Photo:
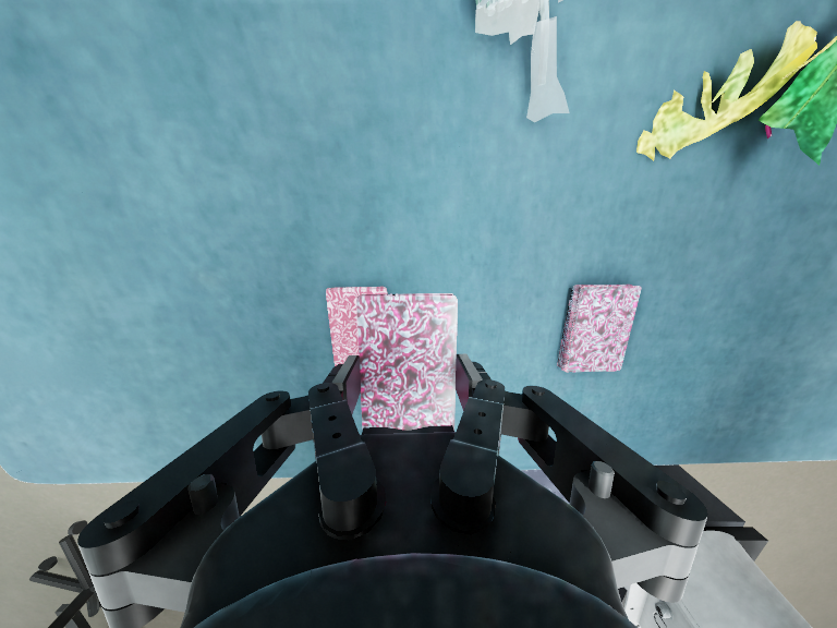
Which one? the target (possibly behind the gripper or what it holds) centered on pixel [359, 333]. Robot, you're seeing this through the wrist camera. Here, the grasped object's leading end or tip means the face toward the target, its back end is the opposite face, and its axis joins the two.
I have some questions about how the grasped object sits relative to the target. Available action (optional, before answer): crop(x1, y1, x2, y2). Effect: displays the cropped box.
crop(240, 170, 510, 440)
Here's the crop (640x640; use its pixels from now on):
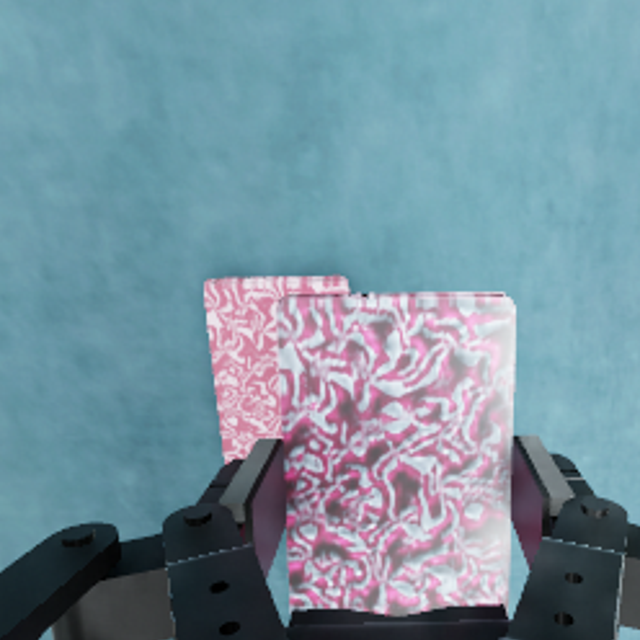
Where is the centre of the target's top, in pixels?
[284, 386]
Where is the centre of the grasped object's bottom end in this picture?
[397, 465]
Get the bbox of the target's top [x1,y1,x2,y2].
[200, 279, 358, 483]
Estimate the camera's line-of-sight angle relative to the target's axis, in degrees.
24 degrees
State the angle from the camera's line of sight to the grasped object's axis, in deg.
22 degrees
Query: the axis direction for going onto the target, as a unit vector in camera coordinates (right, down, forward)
[-0.03, -0.29, 0.96]
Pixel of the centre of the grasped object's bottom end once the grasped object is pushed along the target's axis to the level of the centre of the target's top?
[399, 349]
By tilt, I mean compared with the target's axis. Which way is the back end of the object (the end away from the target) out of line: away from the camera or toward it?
Toward it
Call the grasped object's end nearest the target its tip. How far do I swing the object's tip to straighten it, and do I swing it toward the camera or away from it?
7°, toward the camera
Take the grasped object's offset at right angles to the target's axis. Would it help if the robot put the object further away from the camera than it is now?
Yes
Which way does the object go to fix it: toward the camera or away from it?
Away from the camera, 30 mm.
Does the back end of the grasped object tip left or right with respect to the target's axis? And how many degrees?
Left, 2 degrees
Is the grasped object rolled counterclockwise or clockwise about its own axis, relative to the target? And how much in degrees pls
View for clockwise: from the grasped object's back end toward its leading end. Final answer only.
0 degrees
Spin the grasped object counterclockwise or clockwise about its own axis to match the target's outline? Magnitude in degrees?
0 degrees
